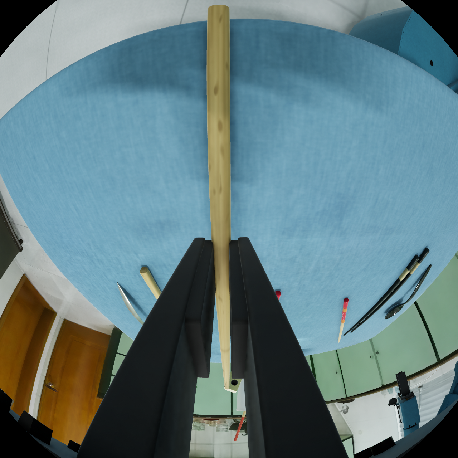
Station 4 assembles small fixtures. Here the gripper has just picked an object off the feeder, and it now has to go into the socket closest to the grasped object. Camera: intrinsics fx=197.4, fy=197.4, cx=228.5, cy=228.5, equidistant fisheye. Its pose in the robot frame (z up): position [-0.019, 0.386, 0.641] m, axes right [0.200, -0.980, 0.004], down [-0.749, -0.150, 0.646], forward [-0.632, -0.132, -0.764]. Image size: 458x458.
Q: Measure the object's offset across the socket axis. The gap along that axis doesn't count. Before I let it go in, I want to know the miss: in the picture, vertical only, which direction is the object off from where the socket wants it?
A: Down
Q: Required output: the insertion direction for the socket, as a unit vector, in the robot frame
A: [-0.98, -0.20, 0.00]
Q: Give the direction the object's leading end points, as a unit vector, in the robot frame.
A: [-0.94, -0.20, 0.27]
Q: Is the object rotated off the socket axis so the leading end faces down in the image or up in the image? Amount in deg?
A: down, 16°
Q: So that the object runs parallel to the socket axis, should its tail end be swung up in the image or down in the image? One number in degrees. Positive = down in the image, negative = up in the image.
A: +16
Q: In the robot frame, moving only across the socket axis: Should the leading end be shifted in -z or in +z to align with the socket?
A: -z
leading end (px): (227, 387)
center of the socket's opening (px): (234, 382)
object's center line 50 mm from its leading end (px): (225, 365)
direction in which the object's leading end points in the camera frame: [0.01, 0.91, 0.42]
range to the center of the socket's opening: 22.3 cm
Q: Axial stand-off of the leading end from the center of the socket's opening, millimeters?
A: Hard to tell when looking along the axis: about 16 to 40 mm. A side view would settle it.
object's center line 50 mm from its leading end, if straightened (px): (226, 383)
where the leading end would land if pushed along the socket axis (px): (227, 389)
